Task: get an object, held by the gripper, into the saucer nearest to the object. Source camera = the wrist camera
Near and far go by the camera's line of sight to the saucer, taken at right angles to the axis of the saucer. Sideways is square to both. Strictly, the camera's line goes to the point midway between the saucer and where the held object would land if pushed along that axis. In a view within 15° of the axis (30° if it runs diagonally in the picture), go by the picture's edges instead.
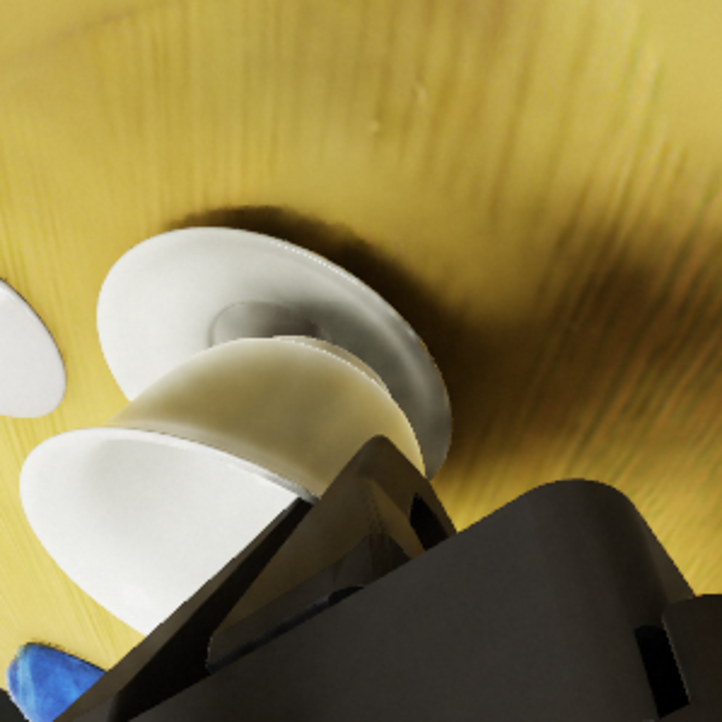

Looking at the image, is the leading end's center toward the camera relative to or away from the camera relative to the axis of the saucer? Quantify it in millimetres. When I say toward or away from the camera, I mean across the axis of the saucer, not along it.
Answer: toward, 14.9 mm
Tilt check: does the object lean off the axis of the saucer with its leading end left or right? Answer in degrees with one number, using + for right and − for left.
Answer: -0.8
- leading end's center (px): [317, 396]
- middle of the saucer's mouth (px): [262, 389]
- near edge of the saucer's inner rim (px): [322, 274]
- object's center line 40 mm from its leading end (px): [246, 540]
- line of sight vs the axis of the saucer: 52.6 degrees
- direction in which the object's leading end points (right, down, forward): [0.34, -0.77, 0.54]
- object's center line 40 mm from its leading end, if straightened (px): [243, 539]
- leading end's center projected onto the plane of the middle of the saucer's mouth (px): [326, 379]
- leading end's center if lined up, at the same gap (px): [253, 406]
